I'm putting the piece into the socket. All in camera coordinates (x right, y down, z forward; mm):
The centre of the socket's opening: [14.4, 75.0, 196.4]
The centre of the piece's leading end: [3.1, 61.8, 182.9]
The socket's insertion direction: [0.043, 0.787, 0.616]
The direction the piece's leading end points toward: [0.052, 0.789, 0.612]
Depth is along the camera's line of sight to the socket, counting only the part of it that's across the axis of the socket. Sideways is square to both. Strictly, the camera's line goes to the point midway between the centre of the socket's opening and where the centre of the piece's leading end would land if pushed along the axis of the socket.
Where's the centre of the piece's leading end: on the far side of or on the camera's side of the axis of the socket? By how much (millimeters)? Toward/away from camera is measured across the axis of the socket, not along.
2.5 mm to the camera's side
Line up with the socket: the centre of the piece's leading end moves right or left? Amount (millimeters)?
10.4 mm right
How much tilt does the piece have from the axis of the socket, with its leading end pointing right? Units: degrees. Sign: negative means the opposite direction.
0
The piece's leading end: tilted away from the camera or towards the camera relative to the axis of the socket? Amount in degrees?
0 degrees
